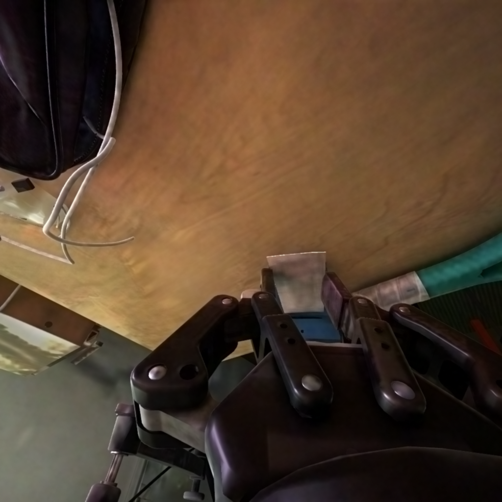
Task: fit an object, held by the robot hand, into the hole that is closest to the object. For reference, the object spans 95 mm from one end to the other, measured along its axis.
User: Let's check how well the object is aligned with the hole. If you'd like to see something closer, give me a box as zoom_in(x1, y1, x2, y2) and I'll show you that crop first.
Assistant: zoom_in(240, 190, 390, 340)
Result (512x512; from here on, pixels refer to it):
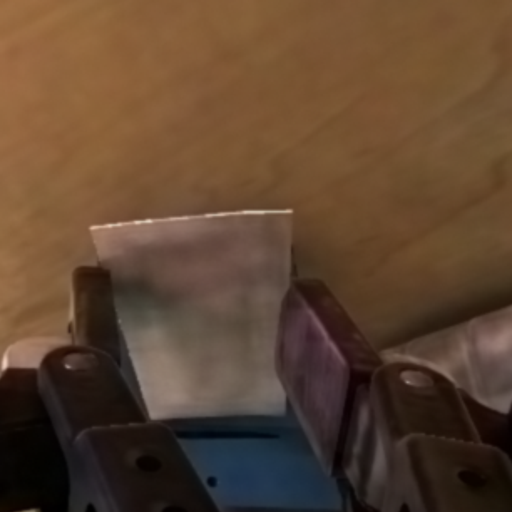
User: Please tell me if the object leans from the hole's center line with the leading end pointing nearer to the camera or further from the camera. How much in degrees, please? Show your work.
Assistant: Leading end at (216, 416)
50 mm back along its center line: (204, 333)
If it were straight, that would be at (226, 290)
The difference has a component of 39.6 px nearer to the camera
At about 3.34 px/mm, that's 39.6 / 3.34 = 11.9 mm
Its tail end leans asin(11.9 / 50) = 14° that way, so its leading end points further from the camera
Final answer: Further, 14 deg
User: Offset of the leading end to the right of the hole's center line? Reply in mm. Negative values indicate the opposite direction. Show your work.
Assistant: Leading end at (216, 416), hole at (209, 435)
Gap along the axis ≈ 4.3 mm
Pushed straight in, it lands at (216, 425)
Its miss has a component of 6.2 px to the right
Scale that way ≈ 3.78 px/mm
Offset = 6.2 / 3.78 = 1.6 mm
Final answer: +1.6
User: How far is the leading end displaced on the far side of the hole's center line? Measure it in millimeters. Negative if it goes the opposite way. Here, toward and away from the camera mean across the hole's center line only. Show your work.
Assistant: Leading end at (216, 416), hole at (209, 435)
Gap along the axis ≈ 4.3 mm
Pushed straight in, it lands at (216, 425)
Its miss has a component of 10.3 px further from the camera
Scale that way ≈ 3.15 px/mm
Offset = 10.3 / 3.15 = 3.3 mm
Final answer: +3.3
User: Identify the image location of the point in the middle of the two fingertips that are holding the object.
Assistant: (191, 310)
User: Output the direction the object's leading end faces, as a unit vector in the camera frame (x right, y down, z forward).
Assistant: [0.23, 0.57, 0.79]
